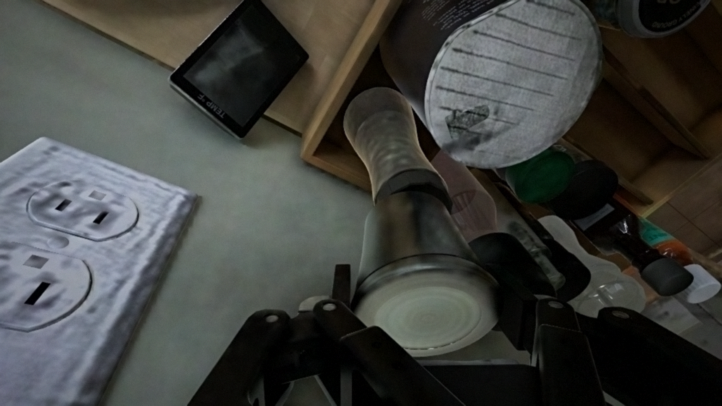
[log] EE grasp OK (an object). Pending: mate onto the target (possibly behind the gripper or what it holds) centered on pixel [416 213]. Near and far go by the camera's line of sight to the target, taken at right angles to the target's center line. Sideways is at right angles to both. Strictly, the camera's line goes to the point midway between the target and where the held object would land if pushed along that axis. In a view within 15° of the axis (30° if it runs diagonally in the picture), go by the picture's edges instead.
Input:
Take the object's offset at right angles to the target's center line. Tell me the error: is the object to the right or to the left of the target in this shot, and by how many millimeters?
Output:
To the left, 8 millimeters
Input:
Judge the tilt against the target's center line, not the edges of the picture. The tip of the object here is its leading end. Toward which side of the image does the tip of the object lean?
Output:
Right
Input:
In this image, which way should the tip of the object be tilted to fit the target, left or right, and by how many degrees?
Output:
Left, 5 degrees
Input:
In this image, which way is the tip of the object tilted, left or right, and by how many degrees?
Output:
Right, 5 degrees
